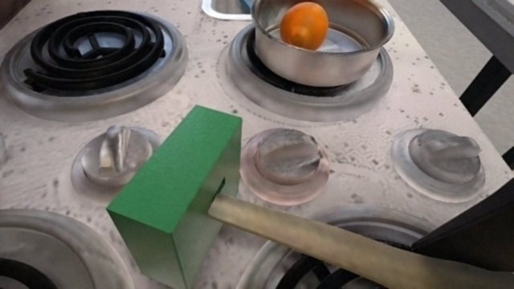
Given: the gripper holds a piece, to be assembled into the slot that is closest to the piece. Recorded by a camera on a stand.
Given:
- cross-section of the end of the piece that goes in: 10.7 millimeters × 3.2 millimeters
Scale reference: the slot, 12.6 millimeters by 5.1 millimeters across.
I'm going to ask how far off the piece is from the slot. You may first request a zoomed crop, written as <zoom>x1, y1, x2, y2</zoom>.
<zoom>160, 150, 290, 280</zoom>
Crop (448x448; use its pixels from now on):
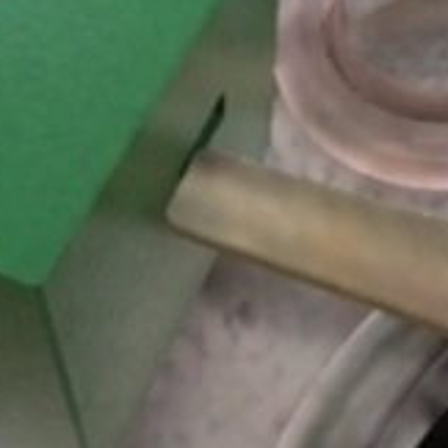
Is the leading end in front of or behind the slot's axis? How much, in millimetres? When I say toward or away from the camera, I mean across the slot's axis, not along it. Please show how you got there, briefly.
Leading end at [182, 186], slot at [203, 141]
Gap along the axis ≈ 0.5 mm
Pushed straight in, it lands at [179, 185]
Its miss has a component of 7.3 px toward the viewer
Scale that way ≈ 2.2 px/mm
Offset = 7.3 / 2.2 = 3.3 mm
=> in front, 3.3 mm
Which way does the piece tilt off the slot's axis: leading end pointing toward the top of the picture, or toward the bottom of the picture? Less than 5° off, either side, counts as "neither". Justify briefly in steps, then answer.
Leading end at [182, 186]
30 mm back along its center line: [429, 276]
If it were straight, that would be at [429, 274]
The difference has a component of 2.0 px toward the bottom of the picture
At about 9.34 px/mm, that's 2.0 / 9.34 = 0.2 mm
Its tail end leans asin(0.2 / 30) = 0° that way
=> neither
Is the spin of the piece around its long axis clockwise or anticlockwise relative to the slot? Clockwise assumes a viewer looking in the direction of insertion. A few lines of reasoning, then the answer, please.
Across its leading end, its midline runs from [163, 226] to [201, 149]
Matched to the slot, that would run from [162, 222] to [202, 152]
So it's rolled about 10° anticlockwise
=> anticlockwise
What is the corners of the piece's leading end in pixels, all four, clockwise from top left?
[200, 143], [202, 154], [165, 231], [161, 220]
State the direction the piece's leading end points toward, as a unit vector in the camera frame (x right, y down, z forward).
[-0.94, -0.29, 0.20]
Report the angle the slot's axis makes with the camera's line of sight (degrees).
75°
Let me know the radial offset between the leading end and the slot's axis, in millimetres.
6.7 mm
